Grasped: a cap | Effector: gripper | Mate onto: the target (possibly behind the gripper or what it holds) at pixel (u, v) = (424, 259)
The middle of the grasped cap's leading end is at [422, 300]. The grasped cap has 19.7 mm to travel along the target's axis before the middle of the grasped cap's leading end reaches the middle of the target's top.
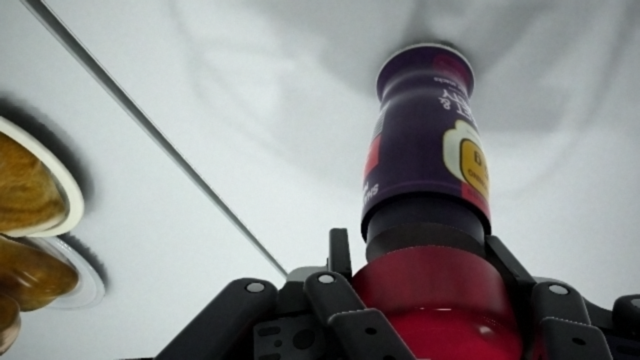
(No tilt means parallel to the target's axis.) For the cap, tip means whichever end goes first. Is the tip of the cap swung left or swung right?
It's swung left.

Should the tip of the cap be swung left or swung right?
It should be swung right.

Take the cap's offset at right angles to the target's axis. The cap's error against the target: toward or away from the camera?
Toward

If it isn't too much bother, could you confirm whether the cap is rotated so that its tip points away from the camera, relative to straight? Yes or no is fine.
Yes

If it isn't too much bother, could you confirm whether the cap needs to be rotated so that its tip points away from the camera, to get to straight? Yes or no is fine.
No

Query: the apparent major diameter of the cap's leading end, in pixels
161

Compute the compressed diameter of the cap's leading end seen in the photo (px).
100

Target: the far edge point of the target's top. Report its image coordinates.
[424, 290]

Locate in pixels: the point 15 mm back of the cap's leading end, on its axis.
[429, 342]

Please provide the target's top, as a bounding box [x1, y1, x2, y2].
[366, 223, 485, 289]

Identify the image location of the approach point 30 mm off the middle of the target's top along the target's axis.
[424, 339]

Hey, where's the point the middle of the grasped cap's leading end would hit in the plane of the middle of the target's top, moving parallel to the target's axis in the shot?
[422, 249]

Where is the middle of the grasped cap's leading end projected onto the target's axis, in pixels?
[424, 309]
